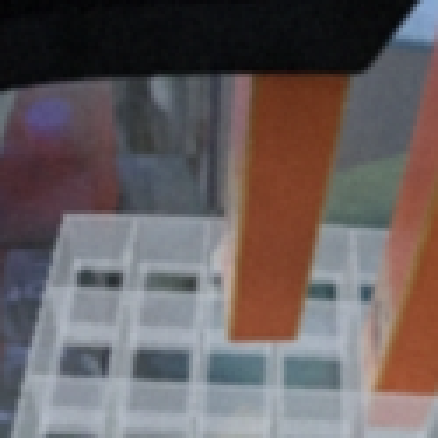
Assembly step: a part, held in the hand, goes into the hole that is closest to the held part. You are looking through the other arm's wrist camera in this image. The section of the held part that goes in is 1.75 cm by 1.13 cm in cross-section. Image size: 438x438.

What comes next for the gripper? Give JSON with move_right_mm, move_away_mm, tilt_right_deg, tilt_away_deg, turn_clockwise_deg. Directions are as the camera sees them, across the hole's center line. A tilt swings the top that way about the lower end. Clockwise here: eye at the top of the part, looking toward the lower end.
{"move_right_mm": -2.5, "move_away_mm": -2.8, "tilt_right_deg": -1, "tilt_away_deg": 1, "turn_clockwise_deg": 7}

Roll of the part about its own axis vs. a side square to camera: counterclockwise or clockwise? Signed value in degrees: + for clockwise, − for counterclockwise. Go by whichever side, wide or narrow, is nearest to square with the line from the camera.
-11
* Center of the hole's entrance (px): [238, 339]
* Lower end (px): [257, 301]
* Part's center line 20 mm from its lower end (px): [269, 213]
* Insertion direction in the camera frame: [-0.06, 0.54, 0.84]
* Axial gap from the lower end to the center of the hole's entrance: 7.1 mm
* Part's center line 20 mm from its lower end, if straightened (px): [266, 212]
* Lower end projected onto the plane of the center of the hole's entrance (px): [254, 328]
